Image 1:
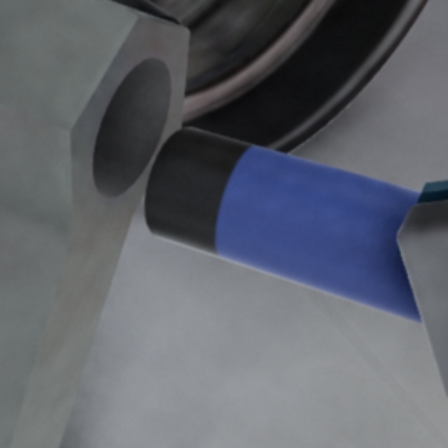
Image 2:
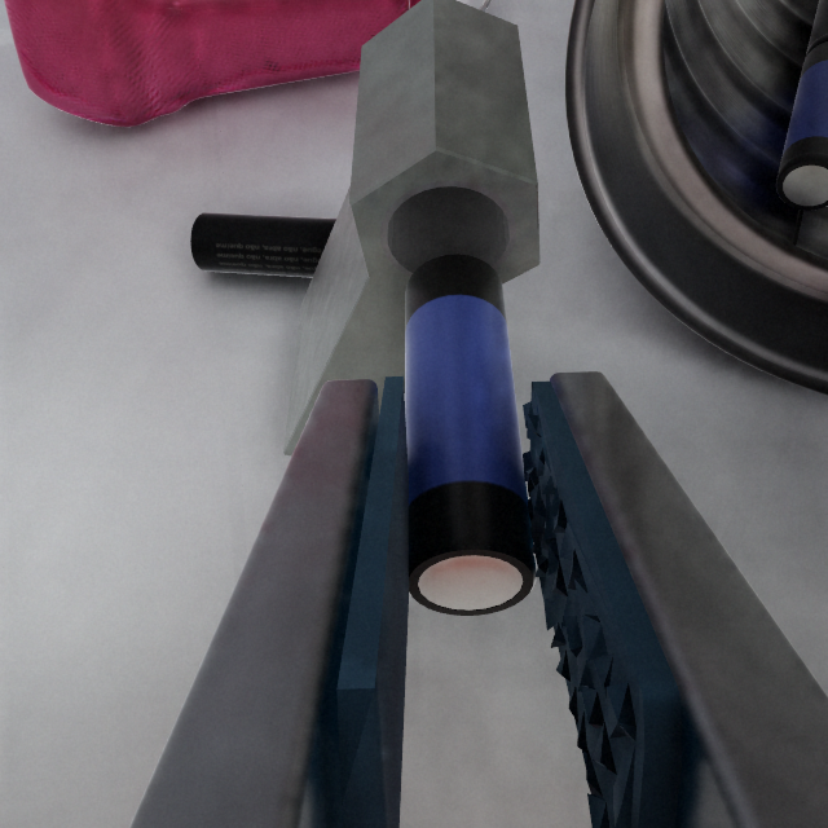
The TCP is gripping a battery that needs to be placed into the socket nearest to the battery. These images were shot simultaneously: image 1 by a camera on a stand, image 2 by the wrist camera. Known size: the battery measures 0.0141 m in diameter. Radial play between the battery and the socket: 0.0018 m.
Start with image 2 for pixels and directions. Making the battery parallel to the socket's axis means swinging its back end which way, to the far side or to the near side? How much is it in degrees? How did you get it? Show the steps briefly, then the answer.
Leading end at (453,285)
50 mm back along its center line: (470,581)
If it were straight, that would be at (463,603)
The difference has a component of 19.8 px to the near side
At about 3.92 px/mm, that's 19.8 / 3.92 = 5.1 mm
Its back end leans asin(5.1 / 50) = 6° that way, so its leading end points to the far side
=> 6° to the far side

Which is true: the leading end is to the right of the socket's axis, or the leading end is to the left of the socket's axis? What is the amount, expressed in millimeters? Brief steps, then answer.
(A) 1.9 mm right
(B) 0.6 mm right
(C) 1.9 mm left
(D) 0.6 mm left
Leading end at (453,285), socket at (448,236)
Gap along the axis ≈ 4.0 mm
Pushed straight in, it lands at (453,266)
Its miss has a component of 4.1 px right
Scale that way ≈ 6.81 px/mm
Offset = 4.1 / 6.81 = 0.6 mm
=> B

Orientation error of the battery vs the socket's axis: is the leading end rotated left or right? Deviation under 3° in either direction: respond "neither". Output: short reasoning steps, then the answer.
Leading end at (453,285)
50 mm back along its center line: (470,581)
If it were straight, that would be at (463,603)
The difference has a component of 7.1 px right
At about 9.17 px/mm, that's 7.1 / 9.17 = 0.8 mm
Its back end leans asin(0.8 / 50) = 1° that way, so its leading end points left
=> neither

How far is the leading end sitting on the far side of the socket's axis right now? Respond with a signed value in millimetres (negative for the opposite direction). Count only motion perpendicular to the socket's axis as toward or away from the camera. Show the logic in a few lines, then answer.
Image 2: leading end at (453,285), socket at (448,236)
Image 1: leading end at (160,178), socket at (134,129)
Let g be the gap along the axis, d the offset away from image 2's camera, and s the offset to the right in image 2
s ≈ 0.6 mm
In image 2 it looks 7.0 mm out along the axis: 0.66 g + 0.75 d = 7.0
In image 1 it looks 4.4 mm across the axis (down is positive): 0.81 d - 0.58 s = 4.4
Solving: g = 3.9 mm, d = 5.9 mm
=> +5.9
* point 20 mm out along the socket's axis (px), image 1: (286,190)
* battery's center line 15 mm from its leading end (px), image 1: (273,212)
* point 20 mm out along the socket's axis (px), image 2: (450,340)
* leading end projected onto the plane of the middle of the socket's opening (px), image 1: (133,166)
